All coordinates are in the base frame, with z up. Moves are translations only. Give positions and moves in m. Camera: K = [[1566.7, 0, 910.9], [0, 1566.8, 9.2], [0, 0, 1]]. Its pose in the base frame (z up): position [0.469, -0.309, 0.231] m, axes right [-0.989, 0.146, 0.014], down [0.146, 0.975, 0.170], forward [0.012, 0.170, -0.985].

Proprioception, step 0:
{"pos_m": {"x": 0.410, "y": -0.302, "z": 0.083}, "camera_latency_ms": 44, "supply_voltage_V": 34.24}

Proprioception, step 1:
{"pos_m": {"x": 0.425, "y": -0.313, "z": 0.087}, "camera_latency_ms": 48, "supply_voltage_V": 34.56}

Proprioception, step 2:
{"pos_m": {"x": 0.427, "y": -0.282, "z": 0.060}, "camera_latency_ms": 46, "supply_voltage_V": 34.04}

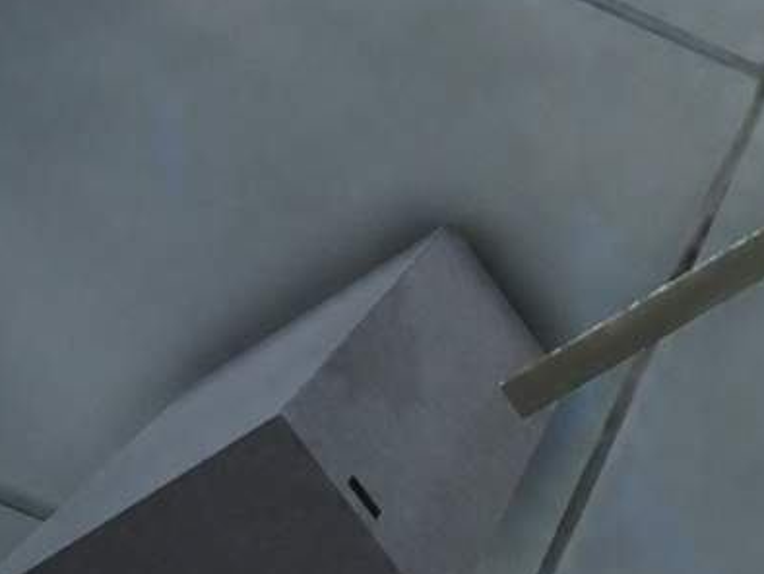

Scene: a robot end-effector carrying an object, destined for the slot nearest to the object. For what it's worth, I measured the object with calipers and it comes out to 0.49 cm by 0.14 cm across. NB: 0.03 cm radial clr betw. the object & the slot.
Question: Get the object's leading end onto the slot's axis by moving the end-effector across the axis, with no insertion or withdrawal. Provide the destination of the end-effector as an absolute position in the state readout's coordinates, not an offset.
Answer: {"x": 0.427, "y": -0.282, "z": 0.062}
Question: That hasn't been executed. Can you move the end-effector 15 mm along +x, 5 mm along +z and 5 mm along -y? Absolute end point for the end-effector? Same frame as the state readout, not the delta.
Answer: {"x": 0.442, "y": -0.287, "z": 0.065}
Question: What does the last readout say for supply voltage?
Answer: 34.04 V
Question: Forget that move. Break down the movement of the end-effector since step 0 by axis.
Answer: {"x": 0.017, "y": 0.020, "z": -0.023}
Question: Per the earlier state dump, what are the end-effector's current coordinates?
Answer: {"x": 0.427, "y": -0.282, "z": 0.060}
